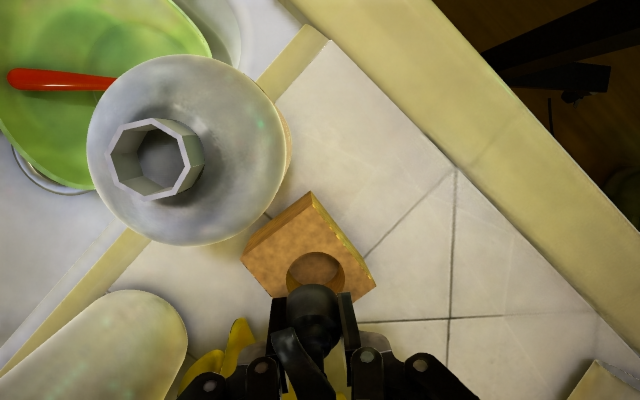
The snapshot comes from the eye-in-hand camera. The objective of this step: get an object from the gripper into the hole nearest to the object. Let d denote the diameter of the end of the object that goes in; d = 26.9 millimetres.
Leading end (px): (311, 304)
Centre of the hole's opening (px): (315, 280)
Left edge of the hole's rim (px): (285, 282)
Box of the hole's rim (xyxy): [285, 251, 345, 308]
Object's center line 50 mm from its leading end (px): (317, 393)
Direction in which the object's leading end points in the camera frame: [-0.06, -0.44, 0.89]
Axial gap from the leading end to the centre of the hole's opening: 16.6 mm
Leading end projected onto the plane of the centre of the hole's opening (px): (310, 290)
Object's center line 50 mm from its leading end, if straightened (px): (315, 364)
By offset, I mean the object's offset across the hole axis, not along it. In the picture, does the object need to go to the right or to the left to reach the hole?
It needs to go to the right.
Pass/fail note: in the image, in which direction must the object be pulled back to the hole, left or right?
Right
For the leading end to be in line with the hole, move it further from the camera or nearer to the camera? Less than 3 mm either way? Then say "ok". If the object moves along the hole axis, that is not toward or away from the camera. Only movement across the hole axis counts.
Nearer
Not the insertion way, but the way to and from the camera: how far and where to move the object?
5.7 mm closer to the camera
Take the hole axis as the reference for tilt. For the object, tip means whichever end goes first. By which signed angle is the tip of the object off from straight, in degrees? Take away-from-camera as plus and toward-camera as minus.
-16.2°
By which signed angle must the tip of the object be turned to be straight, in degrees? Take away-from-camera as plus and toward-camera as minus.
+16.2°
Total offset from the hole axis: 6.4 mm
